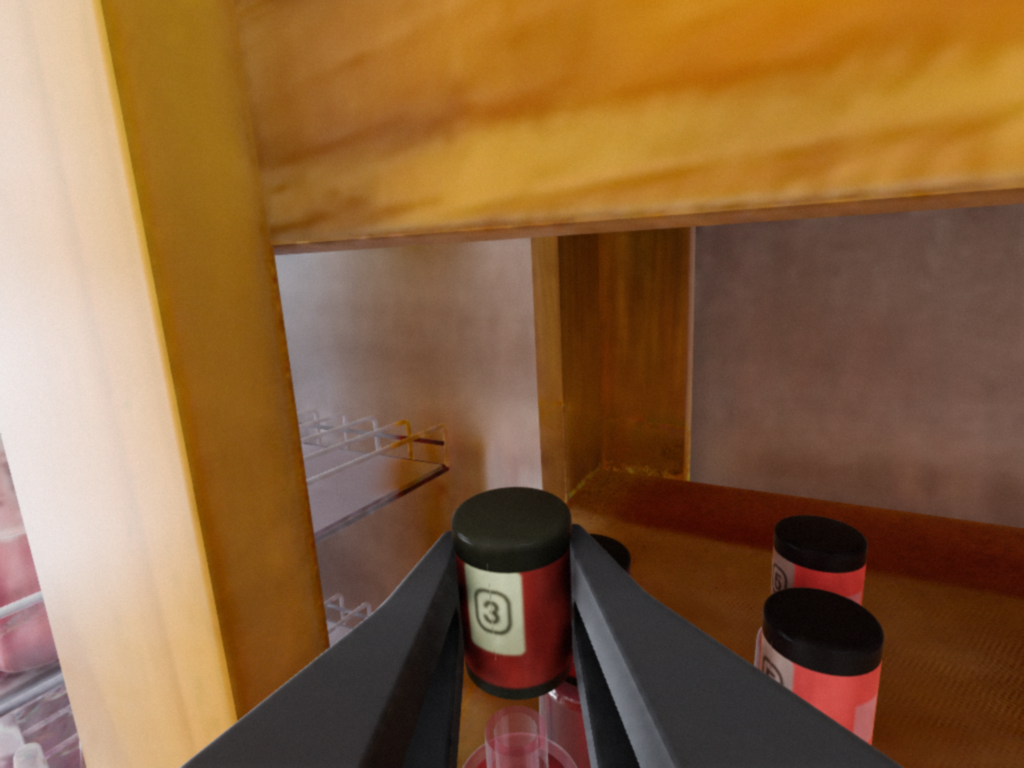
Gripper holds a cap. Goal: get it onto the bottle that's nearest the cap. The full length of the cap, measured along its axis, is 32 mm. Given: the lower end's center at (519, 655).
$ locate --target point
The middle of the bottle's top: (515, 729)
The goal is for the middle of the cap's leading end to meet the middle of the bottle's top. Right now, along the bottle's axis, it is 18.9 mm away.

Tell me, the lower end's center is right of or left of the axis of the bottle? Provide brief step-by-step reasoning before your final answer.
Lower end at (519, 655), bottle at (515, 729)
Gap along the axis ≈ 18.9 mm
Pushed straight on, it lands at (523, 735)
Its miss has a component of 7.4 px right
Scale that way ≈ 4.83 px/mm
Offset = 7.4 / 4.83 = 1.5 mm
Final answer: right
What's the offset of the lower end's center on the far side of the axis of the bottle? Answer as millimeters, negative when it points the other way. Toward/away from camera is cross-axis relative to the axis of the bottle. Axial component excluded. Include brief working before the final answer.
Lower end at (519, 655), bottle at (515, 729)
Gap along the axis ≈ 18.9 mm
Pushed straight on, it lands at (523, 735)
Its miss has a component of 6.0 px towards the camera
Scale that way ≈ 3.97 px/mm
Offset = 6.0 / 3.97 = 1.5 mm
Final answer: -1.5
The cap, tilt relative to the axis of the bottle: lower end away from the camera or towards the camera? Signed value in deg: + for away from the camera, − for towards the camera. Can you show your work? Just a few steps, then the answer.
Lower end at (519, 655)
30 mm back along its center line: (511, 520)
If it were straight, that would be at (512, 516)
The difference has a component of 4.0 px towards the camera
At about 2.44 px/mm, that's 4.0 / 2.44 = 1.6 mm
Its back end leans asin(1.6 / 30) = 3° that way, so its lower end points away from the camera
Final answer: 3
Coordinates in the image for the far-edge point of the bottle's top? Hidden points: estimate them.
(514, 705)
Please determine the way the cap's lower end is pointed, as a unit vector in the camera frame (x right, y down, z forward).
[0.05, 0.96, 0.27]
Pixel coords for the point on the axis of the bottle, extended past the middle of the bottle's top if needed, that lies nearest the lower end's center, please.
(511, 650)
